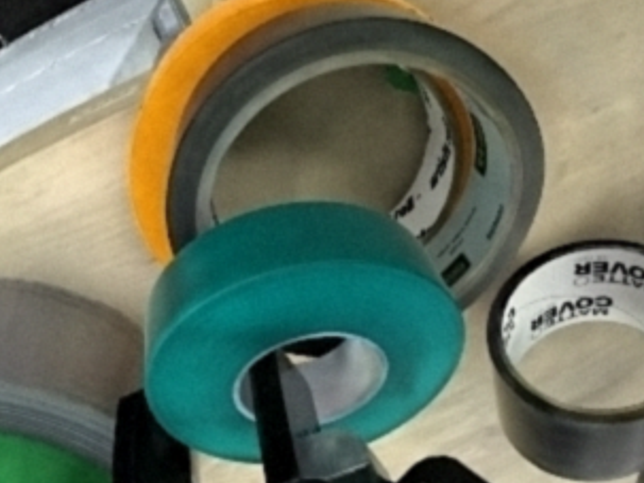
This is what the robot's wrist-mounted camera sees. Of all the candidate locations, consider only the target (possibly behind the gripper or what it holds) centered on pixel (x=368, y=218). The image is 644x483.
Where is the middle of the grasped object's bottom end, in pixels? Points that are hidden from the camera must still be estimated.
(295, 322)
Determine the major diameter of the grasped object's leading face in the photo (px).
293 px
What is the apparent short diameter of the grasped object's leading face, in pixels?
201 px
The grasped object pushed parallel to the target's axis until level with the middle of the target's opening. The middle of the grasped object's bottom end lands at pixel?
(290, 303)
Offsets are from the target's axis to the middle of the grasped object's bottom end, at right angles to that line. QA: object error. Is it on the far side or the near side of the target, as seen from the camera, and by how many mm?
Far side, 18 mm
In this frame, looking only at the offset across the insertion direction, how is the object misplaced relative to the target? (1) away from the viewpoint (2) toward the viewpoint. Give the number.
1
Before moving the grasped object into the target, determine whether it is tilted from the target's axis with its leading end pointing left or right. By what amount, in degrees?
left, 1 degree
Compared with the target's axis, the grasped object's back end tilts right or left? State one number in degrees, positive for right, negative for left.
1
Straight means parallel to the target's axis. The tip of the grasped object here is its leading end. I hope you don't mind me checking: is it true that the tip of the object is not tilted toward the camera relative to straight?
No
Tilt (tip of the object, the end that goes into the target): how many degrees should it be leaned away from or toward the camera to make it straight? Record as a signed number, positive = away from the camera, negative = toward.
4°
